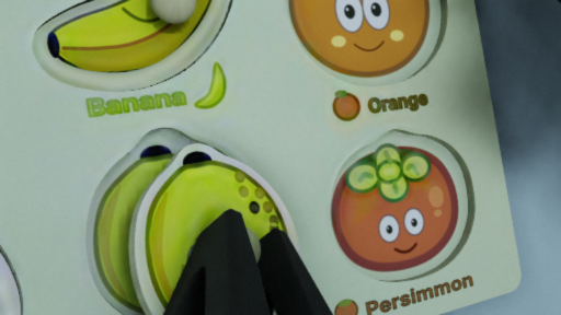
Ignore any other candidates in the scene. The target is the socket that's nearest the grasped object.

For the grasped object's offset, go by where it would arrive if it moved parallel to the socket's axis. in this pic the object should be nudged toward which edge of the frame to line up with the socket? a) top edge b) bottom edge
a
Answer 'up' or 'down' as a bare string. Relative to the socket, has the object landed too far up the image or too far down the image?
down
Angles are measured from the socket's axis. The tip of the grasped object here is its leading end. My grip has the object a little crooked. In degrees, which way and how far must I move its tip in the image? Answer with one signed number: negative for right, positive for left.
-15°
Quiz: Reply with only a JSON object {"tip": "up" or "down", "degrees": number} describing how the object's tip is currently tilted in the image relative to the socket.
{"tip": "down", "degrees": 13}
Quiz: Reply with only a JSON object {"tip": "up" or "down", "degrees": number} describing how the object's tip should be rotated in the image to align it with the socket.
{"tip": "up", "degrees": 13}
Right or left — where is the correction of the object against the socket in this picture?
Left
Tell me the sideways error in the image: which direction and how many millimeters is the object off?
Right, 7.6 mm
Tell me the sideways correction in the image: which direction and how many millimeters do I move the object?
Left, 7.6 mm
